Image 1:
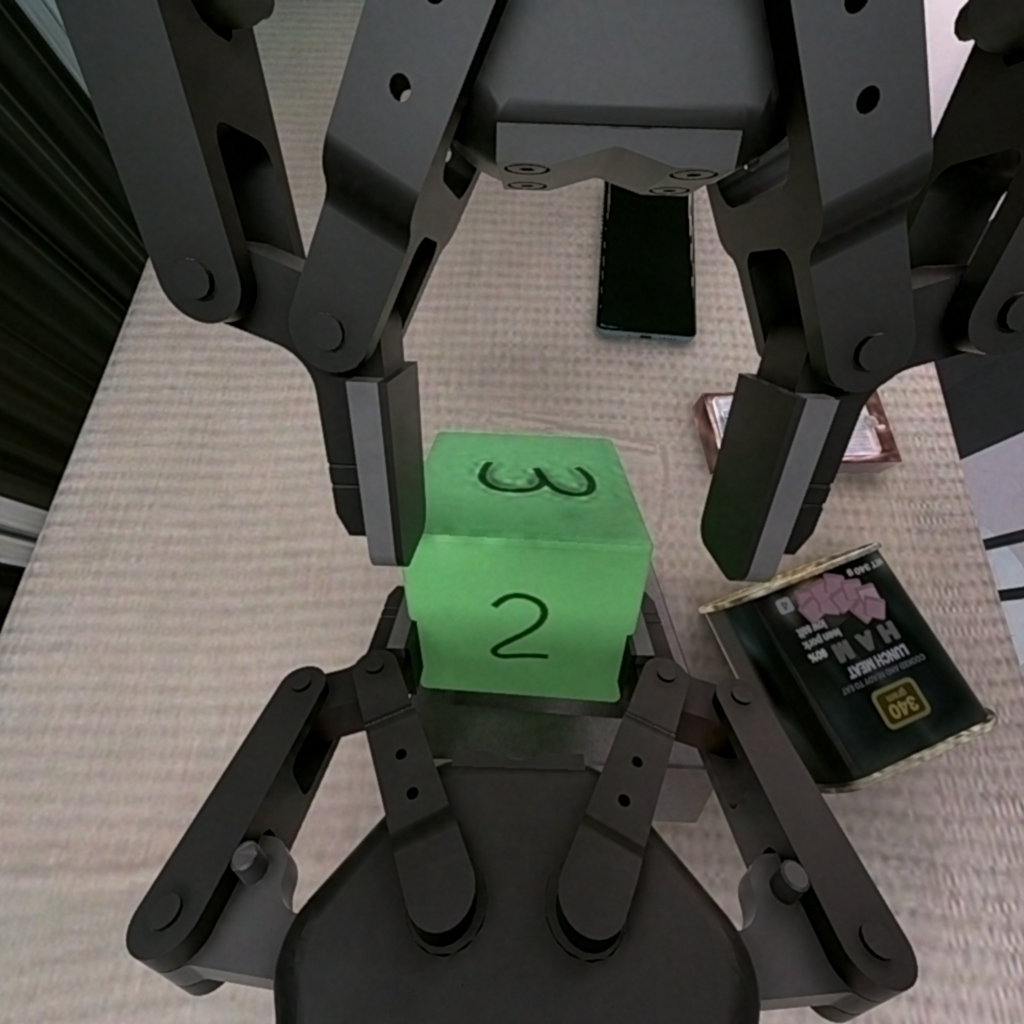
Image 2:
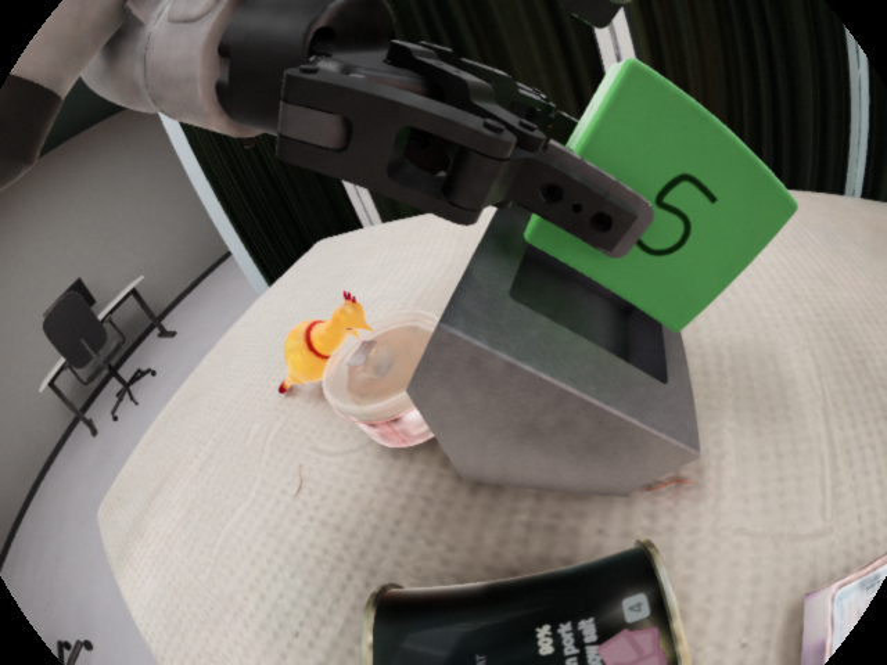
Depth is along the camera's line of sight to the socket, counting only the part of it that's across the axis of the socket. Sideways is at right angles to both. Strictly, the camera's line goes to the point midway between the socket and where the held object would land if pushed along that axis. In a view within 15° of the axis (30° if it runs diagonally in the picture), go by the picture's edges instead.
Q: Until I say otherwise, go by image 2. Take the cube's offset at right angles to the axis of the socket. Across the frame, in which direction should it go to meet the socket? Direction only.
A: right
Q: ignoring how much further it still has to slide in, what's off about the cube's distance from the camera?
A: it's too far
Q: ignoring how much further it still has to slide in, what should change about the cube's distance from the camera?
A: make it closer
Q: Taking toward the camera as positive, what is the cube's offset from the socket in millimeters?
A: -5 mm
